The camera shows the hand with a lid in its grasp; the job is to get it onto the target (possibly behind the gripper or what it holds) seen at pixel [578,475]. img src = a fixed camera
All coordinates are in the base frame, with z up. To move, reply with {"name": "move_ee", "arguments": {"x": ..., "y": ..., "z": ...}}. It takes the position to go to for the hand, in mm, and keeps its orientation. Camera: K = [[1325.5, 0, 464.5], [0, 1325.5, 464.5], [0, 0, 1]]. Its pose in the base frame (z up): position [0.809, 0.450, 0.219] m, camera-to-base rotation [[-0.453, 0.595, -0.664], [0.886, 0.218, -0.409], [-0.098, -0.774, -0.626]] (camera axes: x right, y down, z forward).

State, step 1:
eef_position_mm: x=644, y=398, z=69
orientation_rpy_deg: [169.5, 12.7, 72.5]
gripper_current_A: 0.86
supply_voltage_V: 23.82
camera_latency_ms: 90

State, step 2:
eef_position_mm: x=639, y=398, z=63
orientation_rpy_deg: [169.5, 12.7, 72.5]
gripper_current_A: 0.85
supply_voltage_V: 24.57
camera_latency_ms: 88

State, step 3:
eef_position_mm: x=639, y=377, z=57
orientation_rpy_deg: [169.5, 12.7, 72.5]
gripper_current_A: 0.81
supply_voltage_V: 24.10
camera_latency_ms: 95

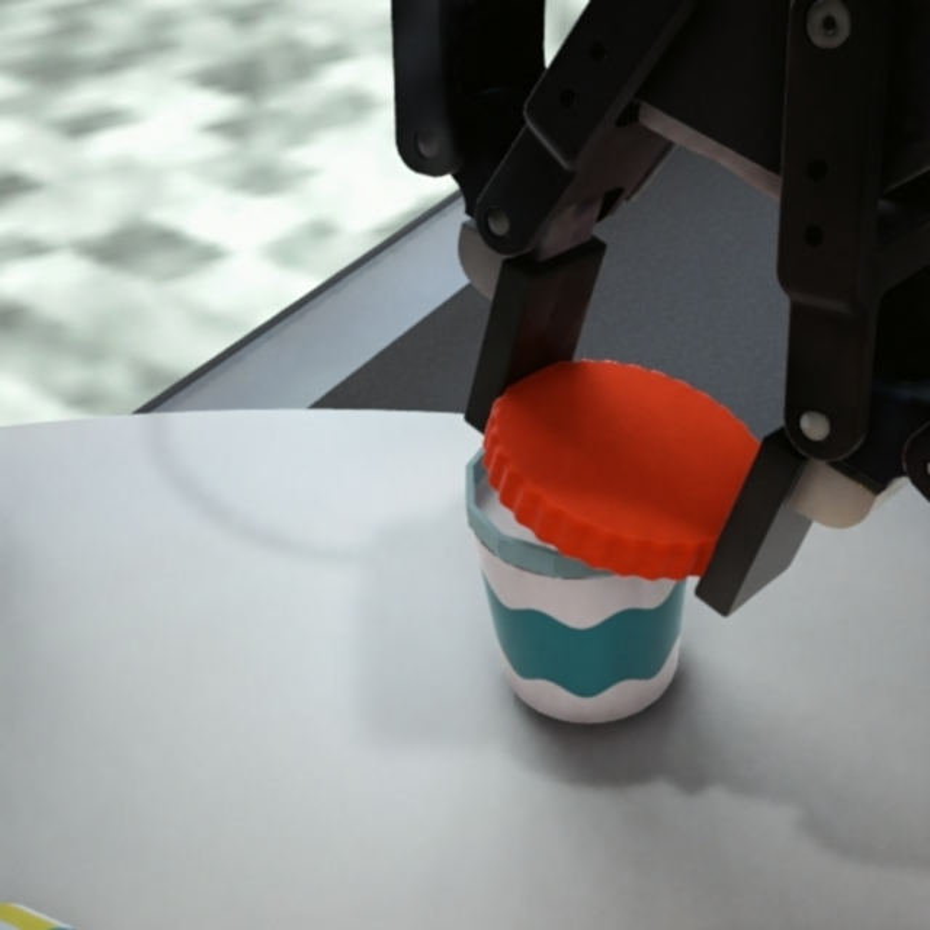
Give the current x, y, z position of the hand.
x=639, y=377, z=57

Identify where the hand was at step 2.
x=639, y=398, z=63

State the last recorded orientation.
[169.5, 12.7, 72.5]

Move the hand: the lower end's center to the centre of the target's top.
{"name": "move_ee", "arguments": {"x": 627, "y": 363, "z": 45}}
